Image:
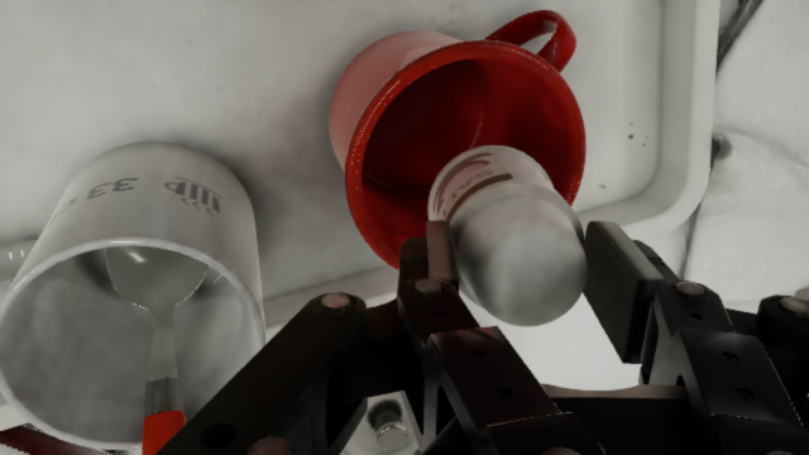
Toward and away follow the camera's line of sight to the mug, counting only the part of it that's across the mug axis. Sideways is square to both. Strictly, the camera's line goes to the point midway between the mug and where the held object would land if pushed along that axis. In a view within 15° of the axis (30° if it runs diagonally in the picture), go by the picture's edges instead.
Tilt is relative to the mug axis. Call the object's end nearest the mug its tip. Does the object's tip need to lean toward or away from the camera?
It needs to lean toward the camera.

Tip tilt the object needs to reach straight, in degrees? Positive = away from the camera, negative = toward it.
-17.0°

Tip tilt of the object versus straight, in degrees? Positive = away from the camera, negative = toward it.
+17.0°

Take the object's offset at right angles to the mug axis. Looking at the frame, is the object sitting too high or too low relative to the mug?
Too low

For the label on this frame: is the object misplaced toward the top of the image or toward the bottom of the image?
Bottom

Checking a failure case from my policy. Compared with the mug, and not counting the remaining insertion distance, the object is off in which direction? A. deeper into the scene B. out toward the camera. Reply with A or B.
A

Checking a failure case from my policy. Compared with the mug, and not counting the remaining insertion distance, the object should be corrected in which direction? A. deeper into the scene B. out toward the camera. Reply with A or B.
B

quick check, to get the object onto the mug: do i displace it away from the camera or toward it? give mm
toward the camera, 11 mm
